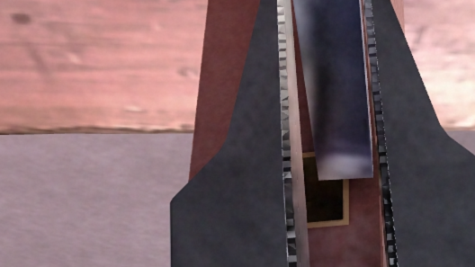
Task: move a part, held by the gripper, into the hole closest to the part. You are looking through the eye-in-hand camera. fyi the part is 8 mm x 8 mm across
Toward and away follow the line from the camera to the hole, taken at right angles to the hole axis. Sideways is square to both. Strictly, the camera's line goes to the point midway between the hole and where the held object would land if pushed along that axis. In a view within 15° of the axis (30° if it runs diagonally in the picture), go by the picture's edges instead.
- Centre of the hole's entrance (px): [308, 189]
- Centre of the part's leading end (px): [345, 157]
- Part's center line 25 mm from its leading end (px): [332, 35]
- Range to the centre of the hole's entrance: 15.0 cm
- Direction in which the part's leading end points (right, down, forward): [0.10, 0.74, 0.67]
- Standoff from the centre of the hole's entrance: 7.7 mm
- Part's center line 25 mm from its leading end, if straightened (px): [299, 69]
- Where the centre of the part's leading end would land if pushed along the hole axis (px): [357, 180]
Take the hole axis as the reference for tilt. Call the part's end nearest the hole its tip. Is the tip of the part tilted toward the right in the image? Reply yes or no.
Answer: no
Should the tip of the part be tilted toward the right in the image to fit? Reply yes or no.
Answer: yes
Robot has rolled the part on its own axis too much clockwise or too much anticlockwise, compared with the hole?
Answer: anticlockwise
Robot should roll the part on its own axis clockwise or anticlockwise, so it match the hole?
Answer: clockwise
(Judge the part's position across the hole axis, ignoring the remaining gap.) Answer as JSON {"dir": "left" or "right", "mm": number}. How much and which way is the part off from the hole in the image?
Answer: {"dir": "right", "mm": 7.3}
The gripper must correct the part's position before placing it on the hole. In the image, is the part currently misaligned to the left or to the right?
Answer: To the right
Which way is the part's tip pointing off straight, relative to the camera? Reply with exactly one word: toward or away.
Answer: toward
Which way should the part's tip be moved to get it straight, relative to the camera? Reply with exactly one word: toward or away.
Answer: away
